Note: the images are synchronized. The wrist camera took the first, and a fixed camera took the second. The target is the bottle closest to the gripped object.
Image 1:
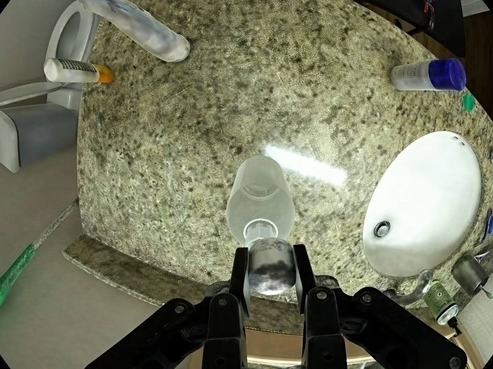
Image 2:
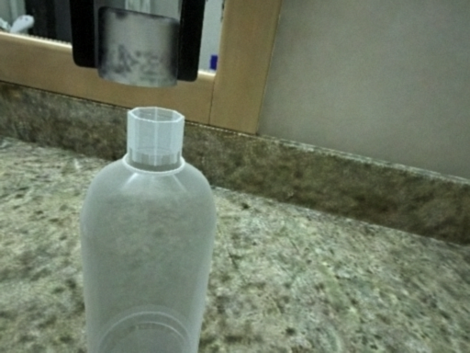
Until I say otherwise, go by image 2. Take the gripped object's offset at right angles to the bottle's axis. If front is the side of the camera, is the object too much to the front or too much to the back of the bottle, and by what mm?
Too much to the front, 7.2 mm.
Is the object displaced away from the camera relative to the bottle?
No
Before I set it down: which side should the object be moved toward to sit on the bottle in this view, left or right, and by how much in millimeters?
Right, 7.3 millimeters
